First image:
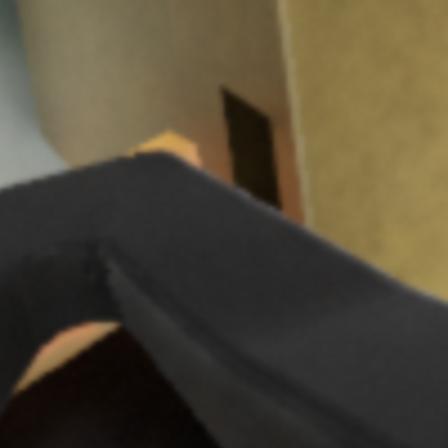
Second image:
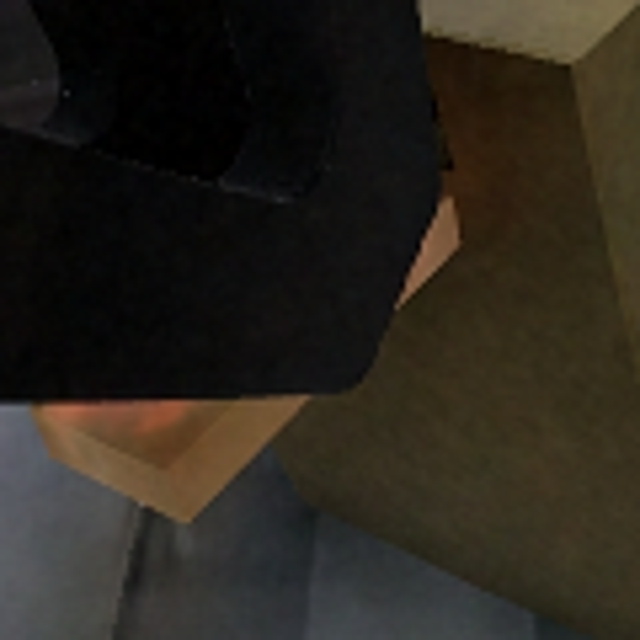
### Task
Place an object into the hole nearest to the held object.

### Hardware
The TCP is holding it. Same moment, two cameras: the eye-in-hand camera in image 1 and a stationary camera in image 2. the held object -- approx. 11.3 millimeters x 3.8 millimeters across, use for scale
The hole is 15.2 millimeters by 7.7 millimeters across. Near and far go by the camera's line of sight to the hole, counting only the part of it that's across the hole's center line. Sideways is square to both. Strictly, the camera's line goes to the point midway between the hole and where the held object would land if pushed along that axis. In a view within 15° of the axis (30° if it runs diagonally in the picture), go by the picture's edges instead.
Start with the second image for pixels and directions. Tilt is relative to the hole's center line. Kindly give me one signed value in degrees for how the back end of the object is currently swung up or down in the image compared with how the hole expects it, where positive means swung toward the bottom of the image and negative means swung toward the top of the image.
-2°

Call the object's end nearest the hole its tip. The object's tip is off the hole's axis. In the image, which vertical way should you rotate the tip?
Up

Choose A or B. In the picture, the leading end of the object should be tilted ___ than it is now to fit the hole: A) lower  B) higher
B

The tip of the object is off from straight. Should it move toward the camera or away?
toward

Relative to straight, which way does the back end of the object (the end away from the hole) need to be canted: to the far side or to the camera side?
Far side

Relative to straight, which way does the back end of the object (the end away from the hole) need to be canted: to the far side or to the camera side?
Far side

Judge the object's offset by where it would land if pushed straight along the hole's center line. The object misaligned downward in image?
Yes
